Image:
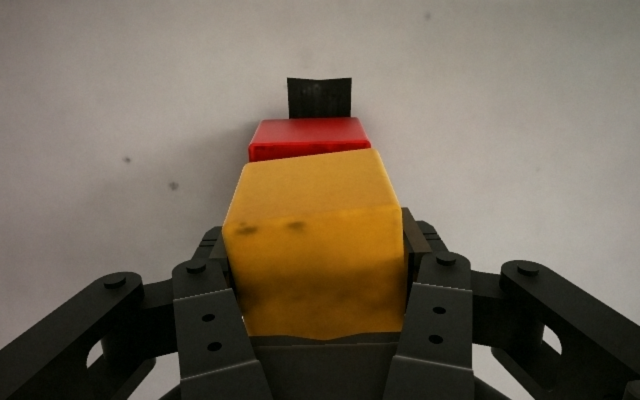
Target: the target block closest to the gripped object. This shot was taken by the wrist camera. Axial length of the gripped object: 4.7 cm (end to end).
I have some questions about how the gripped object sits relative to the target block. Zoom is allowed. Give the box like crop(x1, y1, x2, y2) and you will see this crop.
crop(190, 110, 430, 350)
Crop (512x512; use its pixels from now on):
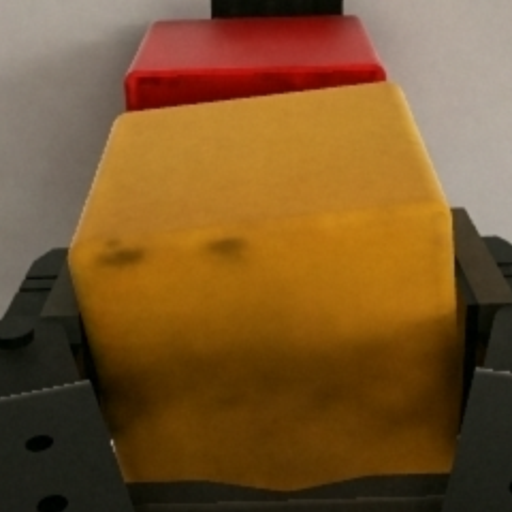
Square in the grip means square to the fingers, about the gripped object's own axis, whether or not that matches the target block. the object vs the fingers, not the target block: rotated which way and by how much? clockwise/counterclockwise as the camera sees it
counterclockwise, 5.6°
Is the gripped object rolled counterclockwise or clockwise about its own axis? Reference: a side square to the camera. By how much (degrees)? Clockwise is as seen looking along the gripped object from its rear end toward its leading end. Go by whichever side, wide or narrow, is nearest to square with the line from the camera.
counterclockwise, 5.0°
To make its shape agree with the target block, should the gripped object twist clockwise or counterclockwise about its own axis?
clockwise
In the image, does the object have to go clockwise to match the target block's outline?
Yes.
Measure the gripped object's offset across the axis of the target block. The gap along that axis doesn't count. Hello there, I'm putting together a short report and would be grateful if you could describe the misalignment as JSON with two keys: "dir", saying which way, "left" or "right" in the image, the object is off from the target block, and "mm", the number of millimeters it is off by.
{"dir": "right", "mm": 2}
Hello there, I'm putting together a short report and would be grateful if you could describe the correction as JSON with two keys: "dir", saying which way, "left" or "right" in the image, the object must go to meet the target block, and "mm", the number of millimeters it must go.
{"dir": "left", "mm": 2}
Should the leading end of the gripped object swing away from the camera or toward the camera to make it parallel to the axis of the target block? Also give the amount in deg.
away, 4.0°
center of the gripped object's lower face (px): [273, 220]
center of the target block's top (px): [258, 196]
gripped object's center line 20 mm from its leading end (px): [275, 280]
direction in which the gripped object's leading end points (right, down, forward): [-0.02, -0.44, 0.90]
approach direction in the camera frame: [-0.02, -0.37, 0.93]
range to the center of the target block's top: 17.7 cm
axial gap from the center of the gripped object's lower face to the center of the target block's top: 11 mm
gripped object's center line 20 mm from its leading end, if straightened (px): [274, 272]
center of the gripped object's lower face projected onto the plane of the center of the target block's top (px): [272, 197]
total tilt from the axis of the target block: 4.0°
